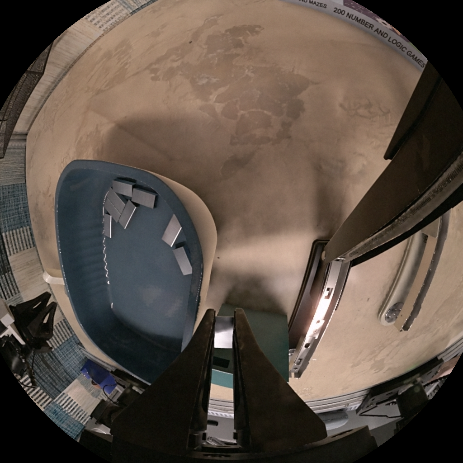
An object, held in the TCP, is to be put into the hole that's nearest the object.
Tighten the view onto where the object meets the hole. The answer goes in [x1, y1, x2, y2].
[180, 280, 280, 380]
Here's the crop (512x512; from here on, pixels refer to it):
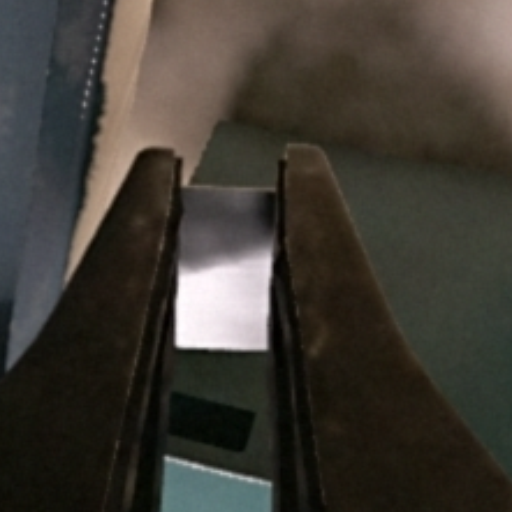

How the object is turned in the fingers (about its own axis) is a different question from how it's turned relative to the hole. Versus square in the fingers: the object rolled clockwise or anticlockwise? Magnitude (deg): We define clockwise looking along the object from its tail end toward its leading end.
Anticlockwise, 1 degree

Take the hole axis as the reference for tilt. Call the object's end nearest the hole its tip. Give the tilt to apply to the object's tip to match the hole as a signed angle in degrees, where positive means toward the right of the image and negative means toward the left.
-4°

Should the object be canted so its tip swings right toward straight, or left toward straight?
Left

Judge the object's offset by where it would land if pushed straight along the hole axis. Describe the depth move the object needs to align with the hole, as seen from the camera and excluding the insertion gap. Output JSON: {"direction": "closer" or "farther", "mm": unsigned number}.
{"direction": "closer", "mm": 4}

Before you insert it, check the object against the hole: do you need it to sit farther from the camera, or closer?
Closer

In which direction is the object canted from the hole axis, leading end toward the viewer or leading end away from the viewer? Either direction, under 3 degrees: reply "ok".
Toward

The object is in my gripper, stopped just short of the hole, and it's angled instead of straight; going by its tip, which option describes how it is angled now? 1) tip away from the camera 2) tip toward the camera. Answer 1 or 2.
2

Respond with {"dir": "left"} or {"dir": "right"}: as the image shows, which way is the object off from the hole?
{"dir": "right"}

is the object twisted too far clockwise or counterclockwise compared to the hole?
counterclockwise

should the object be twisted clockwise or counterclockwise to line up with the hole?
clockwise

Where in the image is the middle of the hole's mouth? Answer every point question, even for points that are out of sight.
(199, 419)

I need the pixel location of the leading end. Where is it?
(225, 331)

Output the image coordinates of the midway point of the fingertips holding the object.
(230, 199)

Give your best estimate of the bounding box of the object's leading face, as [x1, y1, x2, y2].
[172, 313, 277, 349]

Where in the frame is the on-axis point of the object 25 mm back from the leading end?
(232, 183)

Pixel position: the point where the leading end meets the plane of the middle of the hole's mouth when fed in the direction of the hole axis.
(215, 401)

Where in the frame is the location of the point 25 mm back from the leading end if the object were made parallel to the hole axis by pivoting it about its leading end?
(244, 196)
